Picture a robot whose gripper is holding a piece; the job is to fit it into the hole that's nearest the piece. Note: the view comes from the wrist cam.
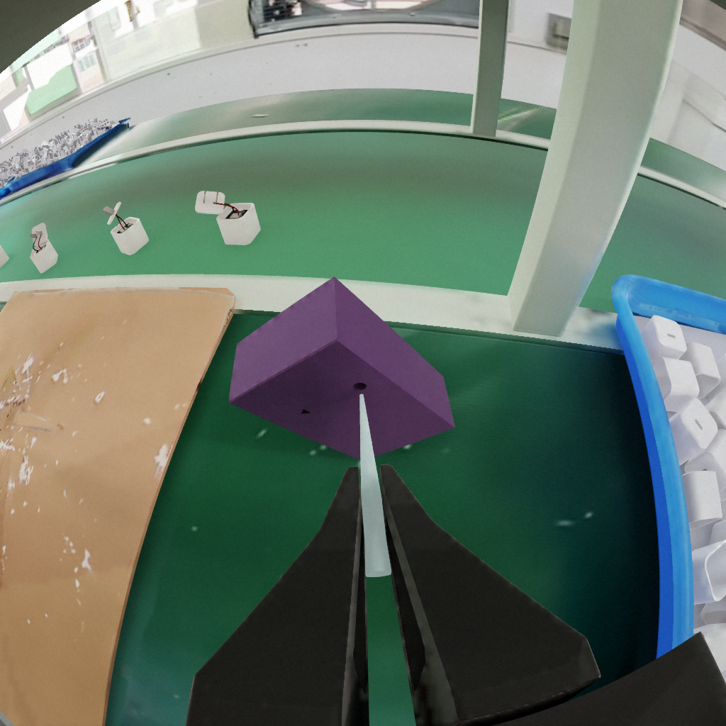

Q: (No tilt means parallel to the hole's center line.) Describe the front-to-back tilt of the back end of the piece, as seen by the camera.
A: Leaning toward the camera
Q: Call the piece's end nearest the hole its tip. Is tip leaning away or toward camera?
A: away
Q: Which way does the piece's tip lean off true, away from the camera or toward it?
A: Away
